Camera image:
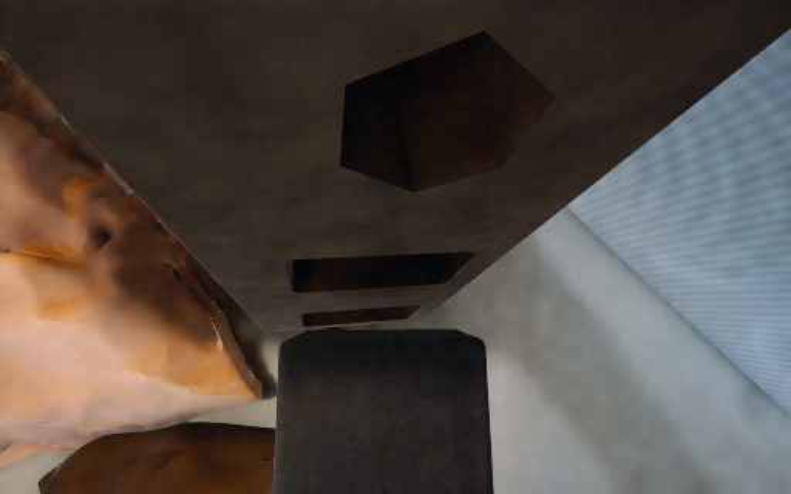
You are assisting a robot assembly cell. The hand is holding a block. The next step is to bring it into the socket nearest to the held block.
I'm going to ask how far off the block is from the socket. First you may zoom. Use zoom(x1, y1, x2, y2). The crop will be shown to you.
zoom(220, 164, 550, 494)
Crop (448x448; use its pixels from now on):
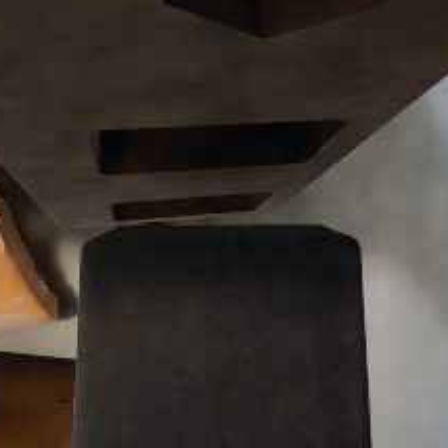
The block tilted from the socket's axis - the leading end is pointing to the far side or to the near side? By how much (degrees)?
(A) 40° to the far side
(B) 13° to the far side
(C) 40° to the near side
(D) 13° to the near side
D
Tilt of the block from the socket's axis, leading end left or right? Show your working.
Leading end at (221, 229)
30 mm back along its center line: (222, 389)
If it were straight, that would be at (238, 399)
The difference has a component of 15.7 px left
At about 5.42 px/mm, that's 15.7 / 5.42 = 2.9 mm
Its tail end leans asin(2.9 / 30) = 6° that way, so its leading end points right
Final answer: Right
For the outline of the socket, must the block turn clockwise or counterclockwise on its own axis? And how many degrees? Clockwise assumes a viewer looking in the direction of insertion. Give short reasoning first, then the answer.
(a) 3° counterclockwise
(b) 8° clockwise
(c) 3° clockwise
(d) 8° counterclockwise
Across its leading end, its midline runs from (98, 231) to (340, 227)
Matched to the socket, that would run from (96, 232) to (335, 226)
So it's rolled about 8° counterclockwise
Final answer: b
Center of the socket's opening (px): (215, 149)
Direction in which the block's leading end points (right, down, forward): [-0.01, -0.99, 0.15]
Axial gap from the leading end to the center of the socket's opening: 17.3 mm
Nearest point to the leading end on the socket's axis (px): (223, 230)
